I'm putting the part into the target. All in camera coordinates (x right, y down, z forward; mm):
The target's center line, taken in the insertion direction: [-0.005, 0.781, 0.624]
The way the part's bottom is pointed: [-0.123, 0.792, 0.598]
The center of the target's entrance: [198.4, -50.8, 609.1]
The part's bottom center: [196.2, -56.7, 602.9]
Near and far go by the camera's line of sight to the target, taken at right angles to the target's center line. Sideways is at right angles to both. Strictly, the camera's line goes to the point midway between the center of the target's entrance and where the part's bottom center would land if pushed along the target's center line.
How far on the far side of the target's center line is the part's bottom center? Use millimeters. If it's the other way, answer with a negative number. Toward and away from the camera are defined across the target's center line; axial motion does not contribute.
-2
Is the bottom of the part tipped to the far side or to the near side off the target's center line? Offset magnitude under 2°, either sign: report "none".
near side
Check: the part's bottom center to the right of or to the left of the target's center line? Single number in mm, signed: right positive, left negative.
-2
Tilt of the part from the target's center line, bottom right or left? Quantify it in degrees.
left, 5.7°
